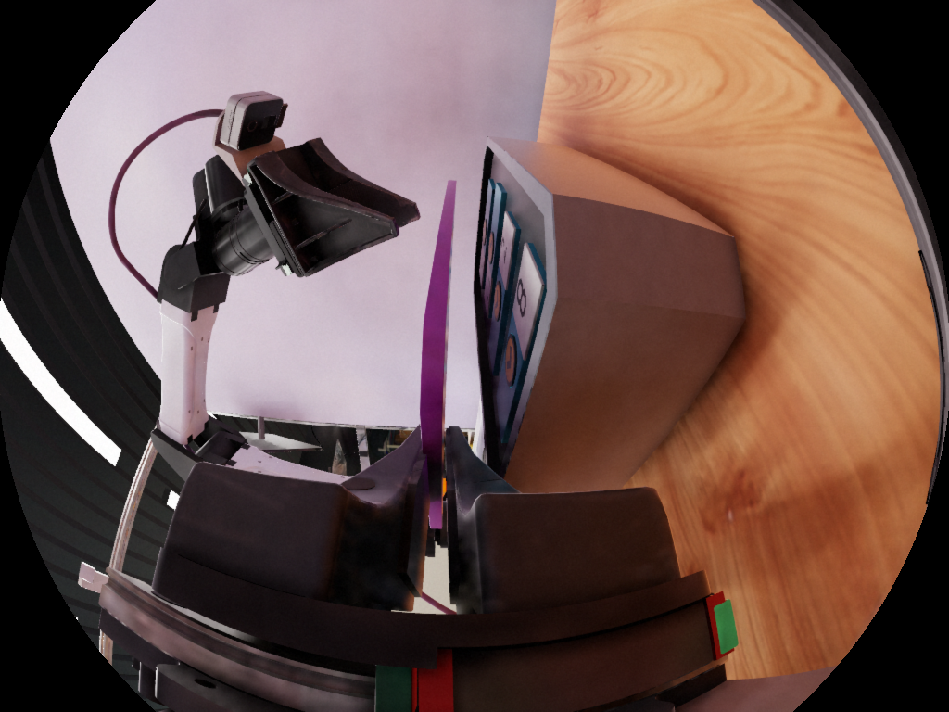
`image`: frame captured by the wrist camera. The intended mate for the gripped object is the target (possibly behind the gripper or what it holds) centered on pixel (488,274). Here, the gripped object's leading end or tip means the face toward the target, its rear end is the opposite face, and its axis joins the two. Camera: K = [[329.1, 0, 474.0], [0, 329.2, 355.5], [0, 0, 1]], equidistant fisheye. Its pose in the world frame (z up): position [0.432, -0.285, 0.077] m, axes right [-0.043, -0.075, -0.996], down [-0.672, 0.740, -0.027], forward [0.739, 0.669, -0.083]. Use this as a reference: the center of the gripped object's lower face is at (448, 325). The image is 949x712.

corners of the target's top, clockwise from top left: (485, 133), (576, 216), (489, 519), (472, 286)
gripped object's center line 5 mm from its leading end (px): (439, 325)
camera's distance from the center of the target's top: 17.2 cm
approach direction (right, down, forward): [1.00, 0.03, 0.08]
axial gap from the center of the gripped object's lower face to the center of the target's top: 20.1 mm
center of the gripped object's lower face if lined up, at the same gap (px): (450, 273)
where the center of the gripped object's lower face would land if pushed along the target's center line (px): (482, 327)
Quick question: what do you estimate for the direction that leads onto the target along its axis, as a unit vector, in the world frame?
[0.00, 0.00, -1.00]
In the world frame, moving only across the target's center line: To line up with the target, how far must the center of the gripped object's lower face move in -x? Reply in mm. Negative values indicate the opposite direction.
0.6
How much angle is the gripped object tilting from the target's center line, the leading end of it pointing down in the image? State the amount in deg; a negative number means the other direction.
1
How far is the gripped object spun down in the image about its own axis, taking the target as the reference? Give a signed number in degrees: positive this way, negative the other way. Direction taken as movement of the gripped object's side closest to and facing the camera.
1
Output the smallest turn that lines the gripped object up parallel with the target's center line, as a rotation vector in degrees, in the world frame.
[0, -1, 0]
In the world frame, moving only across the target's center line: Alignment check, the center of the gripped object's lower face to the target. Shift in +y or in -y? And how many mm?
34.7 mm -y
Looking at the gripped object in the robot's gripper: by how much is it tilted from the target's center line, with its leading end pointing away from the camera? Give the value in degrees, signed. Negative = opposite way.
0
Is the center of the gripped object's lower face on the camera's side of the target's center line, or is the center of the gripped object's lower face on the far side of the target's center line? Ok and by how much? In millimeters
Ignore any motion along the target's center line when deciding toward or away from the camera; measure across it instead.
Hard to tell from this view: somewhere between 13.0 mm to the far side and 29.0 mm to the far side. A closer look or another angle would help.
